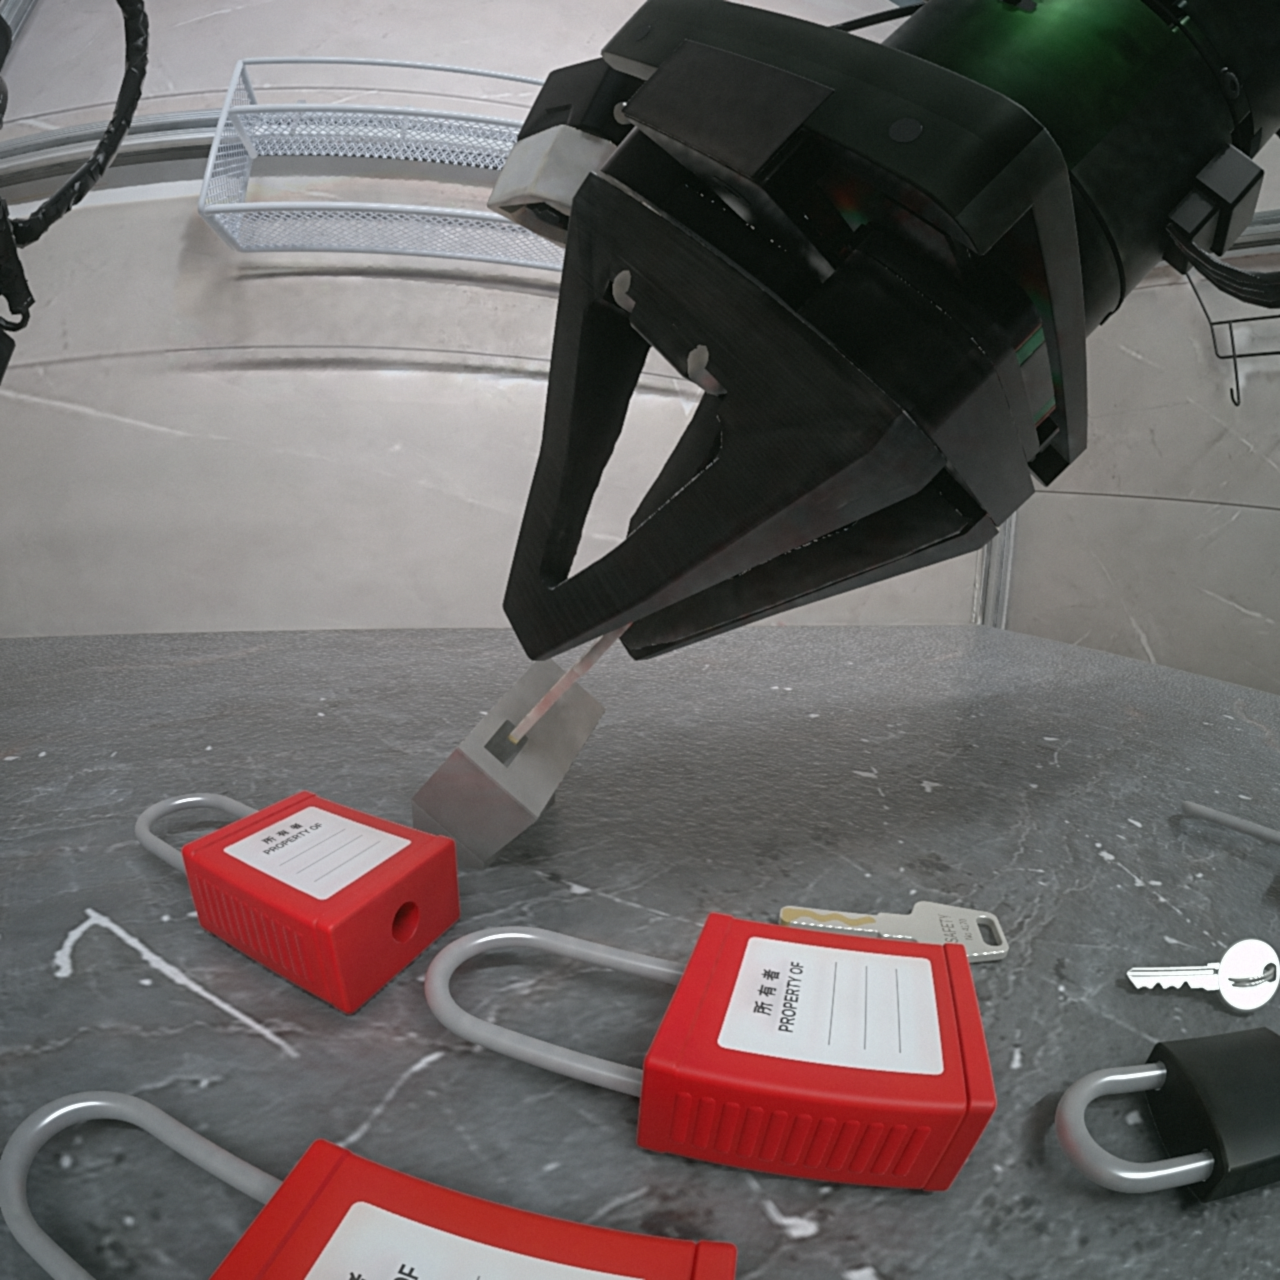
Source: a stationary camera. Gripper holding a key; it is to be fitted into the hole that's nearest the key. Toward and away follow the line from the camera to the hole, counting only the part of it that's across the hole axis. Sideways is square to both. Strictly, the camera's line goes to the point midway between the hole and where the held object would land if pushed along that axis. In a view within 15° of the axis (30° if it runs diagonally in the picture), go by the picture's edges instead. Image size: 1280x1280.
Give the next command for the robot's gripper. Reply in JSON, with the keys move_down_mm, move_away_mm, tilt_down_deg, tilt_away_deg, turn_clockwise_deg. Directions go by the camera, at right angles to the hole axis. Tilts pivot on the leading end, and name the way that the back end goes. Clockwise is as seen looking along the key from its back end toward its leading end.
{"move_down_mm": -0.2, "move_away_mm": -1.9, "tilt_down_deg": 2, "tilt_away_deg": -1, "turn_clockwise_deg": -1}

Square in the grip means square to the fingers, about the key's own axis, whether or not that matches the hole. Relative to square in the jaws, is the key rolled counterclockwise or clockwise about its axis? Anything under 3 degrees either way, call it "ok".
Counterclockwise
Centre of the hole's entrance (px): (507, 742)
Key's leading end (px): (514, 736)
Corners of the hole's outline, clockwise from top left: (507, 718), (529, 738), (507, 768), (483, 746)
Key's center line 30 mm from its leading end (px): (589, 656)
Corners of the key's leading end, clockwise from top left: (517, 725), (525, 731), (512, 747), (504, 740)
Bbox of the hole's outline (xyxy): [483, 718, 529, 768]
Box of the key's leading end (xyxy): [504, 725, 525, 747]
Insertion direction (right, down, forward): [-0.63, 0.60, 0.50]
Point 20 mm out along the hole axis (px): (555, 694)
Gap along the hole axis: 1.3 mm
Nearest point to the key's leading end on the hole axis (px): (510, 739)
